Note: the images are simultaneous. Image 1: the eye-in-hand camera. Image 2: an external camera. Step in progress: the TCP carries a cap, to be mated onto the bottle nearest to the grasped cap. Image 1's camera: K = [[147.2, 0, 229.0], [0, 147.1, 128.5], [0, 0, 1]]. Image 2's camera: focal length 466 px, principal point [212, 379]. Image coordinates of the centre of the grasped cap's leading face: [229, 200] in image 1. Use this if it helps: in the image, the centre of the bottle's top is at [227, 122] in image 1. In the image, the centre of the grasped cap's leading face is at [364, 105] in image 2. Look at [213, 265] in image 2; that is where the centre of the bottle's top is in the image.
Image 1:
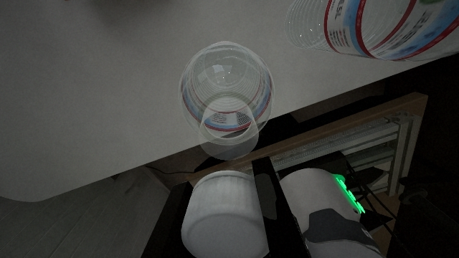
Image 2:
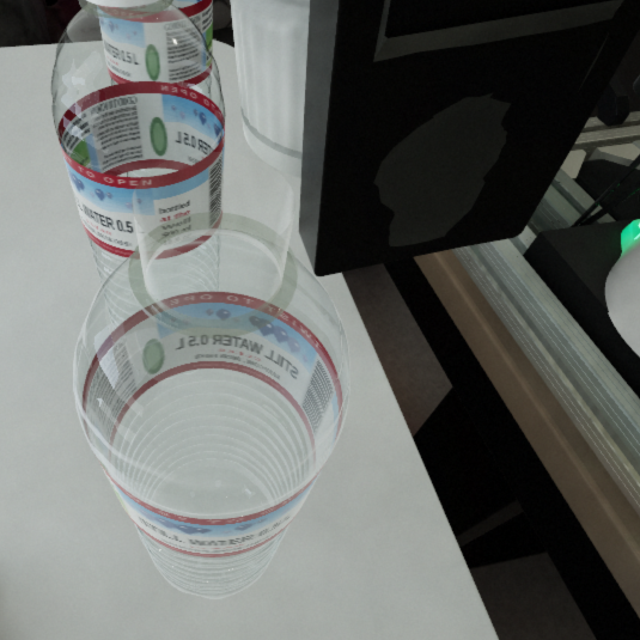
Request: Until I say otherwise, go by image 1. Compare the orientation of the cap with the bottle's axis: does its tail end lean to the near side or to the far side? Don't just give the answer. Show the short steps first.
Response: If it were straight, the cap would be seen about 58° from end-on
It's seen about 48° from end-on
Its tail end leans 58 - 48 = 10° to the near side, so its leading end points to the far side
So: near side
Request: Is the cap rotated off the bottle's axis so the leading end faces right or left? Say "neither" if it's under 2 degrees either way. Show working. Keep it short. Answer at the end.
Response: Leading end at [229, 200]
10 mm back along its center line: [228, 227]
If it were straight, that would be at [230, 230]
The difference has a component of 1.6 px left
At about 3.15 px/mm, that's 1.6 / 3.15 = 0.5 mm
Its tail end leans asin(0.5 / 10) = 3° that way, so its leading end points right
So: right
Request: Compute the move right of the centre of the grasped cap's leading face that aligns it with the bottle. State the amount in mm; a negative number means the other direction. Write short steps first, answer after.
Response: Leading end at [229, 200], bottle at [227, 122]
Gap along the axis ≈ 29.3 mm
Pushed straight on, it lands at [227, 150]
Its miss has a component of 1.9 px left
Scale that way ≈ 1.94 px/mm
Offset = 1.9 / 1.94 = 1.0 mm
So: 1.0
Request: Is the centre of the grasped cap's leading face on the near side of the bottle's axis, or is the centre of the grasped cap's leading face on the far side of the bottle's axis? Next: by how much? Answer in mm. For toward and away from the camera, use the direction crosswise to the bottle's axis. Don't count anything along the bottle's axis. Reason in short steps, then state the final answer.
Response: Image 1: leading end at [229, 200], bottle at [227, 122]
Image 2: leading end at [364, 105], bottle at [213, 265]
Let g be the gap along the axis, d the offset away from image 1's camera, and s the offset to the right in image 1
s ≈ -1.0 mm
In image 1 it looks 29.8 mm out along the axis: 0.49 g + 0.87 d + 0.01 s = 29.8
In image 2 it looks 18.2 mm out along the axis: 0.72 g - 0.13 d + 0.68 s = 18.2
Solving: g = 29.4 mm, d = 17.7 mm
So: 17.7 mm to the far side
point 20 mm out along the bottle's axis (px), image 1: [229, 148]
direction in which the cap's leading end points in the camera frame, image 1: [0.02, -0.38, 0.93]
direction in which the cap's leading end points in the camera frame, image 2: [0.17, 0.52, 0.84]
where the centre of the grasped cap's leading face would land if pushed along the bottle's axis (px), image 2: [315, 285]
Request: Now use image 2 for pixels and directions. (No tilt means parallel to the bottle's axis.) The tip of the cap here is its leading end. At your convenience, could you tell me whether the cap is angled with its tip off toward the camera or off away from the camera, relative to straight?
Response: Away
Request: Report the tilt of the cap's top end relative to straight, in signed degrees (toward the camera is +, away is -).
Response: +2°
